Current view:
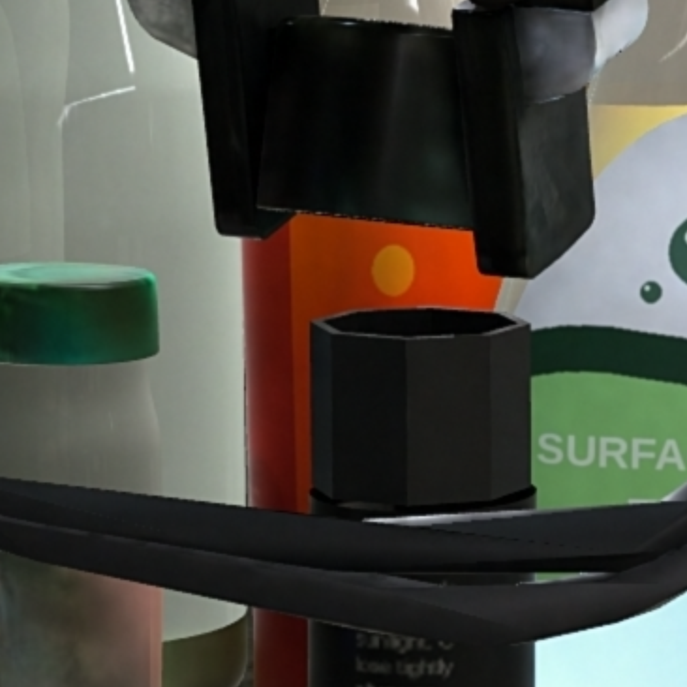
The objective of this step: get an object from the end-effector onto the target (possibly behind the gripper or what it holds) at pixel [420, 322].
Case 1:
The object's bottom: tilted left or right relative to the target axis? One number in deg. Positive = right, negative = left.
-7
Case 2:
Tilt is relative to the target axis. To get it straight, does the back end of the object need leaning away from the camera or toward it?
Toward the camera
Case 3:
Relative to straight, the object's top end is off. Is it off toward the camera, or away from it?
away
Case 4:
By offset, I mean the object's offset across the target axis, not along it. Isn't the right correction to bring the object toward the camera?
Yes
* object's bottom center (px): x=384, y=222
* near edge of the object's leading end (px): x=386, y=222
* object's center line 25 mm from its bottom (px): x=405, y=33
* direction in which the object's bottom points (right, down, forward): [-0.11, 0.99, 0.01]
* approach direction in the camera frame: [0.00, 0.99, 0.15]
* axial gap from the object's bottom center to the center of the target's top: 12.5 mm
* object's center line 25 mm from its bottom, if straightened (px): x=383, y=33
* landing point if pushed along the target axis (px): x=385, y=316
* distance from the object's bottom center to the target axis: 7.2 mm
